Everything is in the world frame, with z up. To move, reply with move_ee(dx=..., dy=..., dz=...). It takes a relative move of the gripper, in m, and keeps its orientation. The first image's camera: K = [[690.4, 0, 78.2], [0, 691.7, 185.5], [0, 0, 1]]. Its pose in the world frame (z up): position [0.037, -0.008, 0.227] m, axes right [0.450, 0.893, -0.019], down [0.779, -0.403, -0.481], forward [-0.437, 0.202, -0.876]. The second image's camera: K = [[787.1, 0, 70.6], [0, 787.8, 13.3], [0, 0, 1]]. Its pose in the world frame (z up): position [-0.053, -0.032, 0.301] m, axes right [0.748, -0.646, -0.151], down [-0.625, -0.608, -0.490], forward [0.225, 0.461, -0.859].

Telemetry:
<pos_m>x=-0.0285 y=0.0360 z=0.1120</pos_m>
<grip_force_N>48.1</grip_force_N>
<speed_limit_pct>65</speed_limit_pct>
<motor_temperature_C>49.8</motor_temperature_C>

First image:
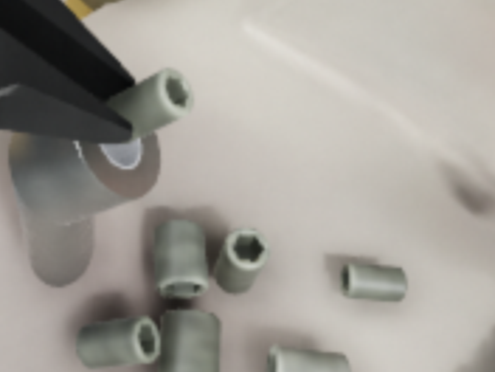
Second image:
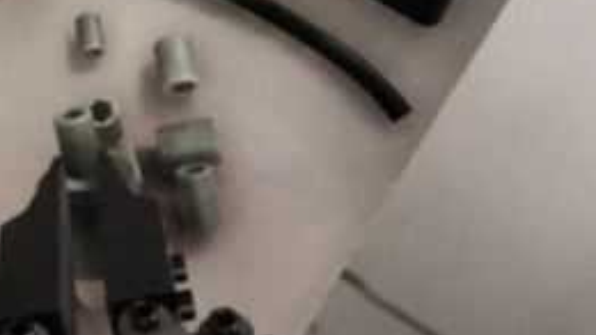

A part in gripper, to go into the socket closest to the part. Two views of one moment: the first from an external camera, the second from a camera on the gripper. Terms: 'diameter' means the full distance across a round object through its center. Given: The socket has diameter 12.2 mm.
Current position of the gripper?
x=-0.0285 y=0.0360 z=0.1120

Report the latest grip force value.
48.1 N
